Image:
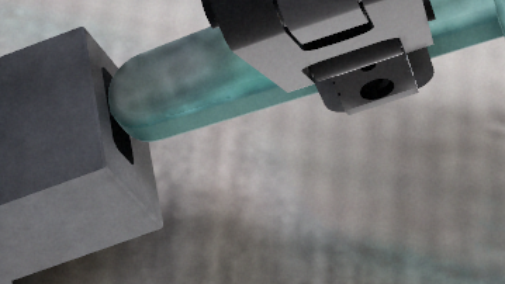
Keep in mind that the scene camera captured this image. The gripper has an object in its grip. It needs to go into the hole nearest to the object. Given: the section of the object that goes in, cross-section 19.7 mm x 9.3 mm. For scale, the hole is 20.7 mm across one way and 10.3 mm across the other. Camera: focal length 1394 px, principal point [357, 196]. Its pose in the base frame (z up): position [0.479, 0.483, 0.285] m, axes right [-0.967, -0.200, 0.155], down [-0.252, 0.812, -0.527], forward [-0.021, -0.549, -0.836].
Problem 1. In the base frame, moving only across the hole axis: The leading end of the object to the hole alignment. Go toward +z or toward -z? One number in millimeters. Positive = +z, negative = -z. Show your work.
Move toward the bottom of the picture ≈ 1.2 mm, along [-0.57, 0.63, -0.53]
Move further from the camera ≈ 1.2 mm, along [-0.07, -0.68, -0.73]
z: 1.2 × -0.53 + 1.2 × -0.73 = -1.5 mm
Answer: -1.5
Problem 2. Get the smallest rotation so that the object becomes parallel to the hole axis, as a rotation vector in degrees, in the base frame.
[0, 0, 1]
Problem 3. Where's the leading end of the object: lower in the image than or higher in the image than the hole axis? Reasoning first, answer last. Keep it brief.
Leading end at [114, 110], hole at [117, 115]
Gap along the axis ≈ 0.1 mm
Pushed straight in, it lands at [114, 110]
Its miss has a component of 5.9 px toward the top of the picture
Scale that way ≈ 4.9 px/mm
Offset = 5.9 / 4.9 = 1.2 mm
Answer: higher
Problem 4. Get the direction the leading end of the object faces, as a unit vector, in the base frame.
[0.83, 0.36, -0.43]
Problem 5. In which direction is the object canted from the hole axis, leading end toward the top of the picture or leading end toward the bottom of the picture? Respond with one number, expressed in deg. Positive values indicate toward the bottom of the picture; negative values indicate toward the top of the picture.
-1
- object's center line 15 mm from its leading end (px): [182, 86]
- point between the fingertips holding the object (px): [355, 9]
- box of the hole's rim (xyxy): [100, 62, 135, 168]
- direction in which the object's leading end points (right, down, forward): [-0.94, 0.31, 0.14]
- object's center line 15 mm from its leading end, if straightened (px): [182, 85]
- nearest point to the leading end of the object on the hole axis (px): [118, 115]
